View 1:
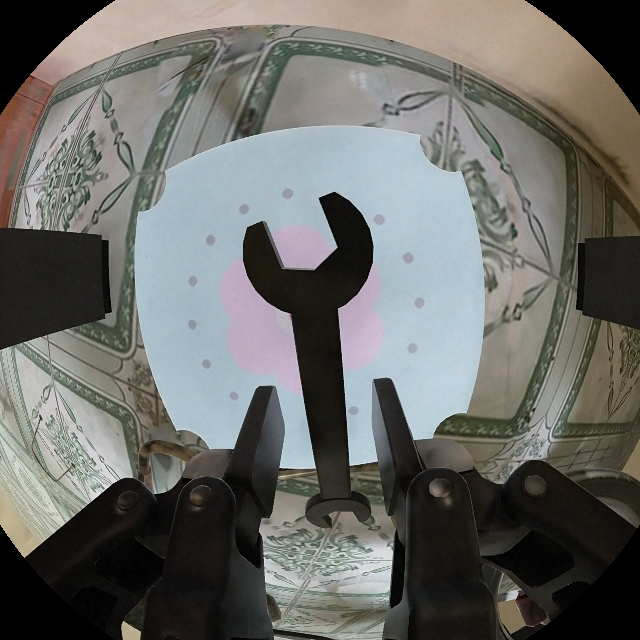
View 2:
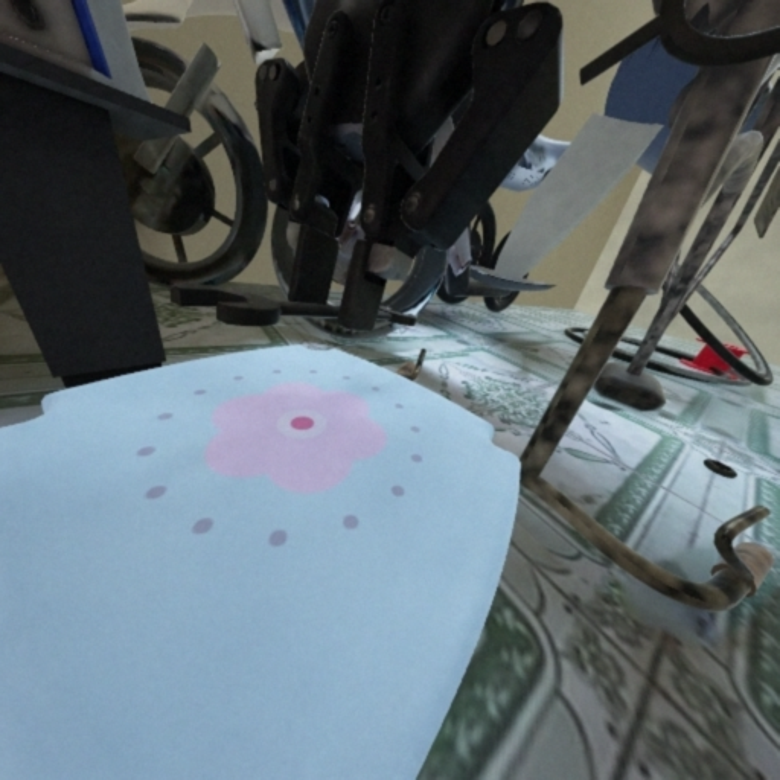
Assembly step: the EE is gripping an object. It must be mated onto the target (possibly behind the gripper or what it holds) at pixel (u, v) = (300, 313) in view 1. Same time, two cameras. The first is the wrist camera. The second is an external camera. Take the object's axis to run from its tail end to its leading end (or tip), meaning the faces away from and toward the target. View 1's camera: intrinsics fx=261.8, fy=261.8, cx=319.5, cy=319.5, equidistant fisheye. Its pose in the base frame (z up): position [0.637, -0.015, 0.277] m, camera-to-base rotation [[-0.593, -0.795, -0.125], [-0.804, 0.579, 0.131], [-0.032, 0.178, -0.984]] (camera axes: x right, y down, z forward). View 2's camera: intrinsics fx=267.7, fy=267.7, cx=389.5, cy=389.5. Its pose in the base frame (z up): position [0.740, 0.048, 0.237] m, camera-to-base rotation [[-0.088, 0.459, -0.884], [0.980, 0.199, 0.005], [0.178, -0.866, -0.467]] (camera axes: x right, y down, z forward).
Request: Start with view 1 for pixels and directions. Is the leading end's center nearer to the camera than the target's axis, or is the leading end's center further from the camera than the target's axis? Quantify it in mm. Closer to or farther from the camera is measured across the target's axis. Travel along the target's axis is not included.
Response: Further, 25.3 mm
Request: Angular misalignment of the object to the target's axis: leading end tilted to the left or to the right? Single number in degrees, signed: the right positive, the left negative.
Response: -1
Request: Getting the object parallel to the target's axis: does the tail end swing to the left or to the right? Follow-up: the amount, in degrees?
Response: Left, 1°
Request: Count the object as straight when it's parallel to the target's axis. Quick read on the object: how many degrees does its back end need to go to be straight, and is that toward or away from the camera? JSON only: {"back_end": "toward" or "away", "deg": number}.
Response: {"back_end": "toward", "deg": 7}
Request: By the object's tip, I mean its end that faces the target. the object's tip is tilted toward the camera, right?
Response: yes
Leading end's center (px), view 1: [330, 418]
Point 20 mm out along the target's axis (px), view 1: [295, 320]
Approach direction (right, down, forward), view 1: [0.03, -0.18, 0.98]
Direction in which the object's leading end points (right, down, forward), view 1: [0.03, -0.29, 0.96]
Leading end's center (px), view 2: [336, 316]
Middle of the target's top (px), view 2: [302, 423]
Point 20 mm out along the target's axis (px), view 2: [303, 389]
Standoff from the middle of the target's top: 49.4 mm
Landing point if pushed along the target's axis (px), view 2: [329, 395]
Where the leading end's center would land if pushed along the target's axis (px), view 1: [329, 368]
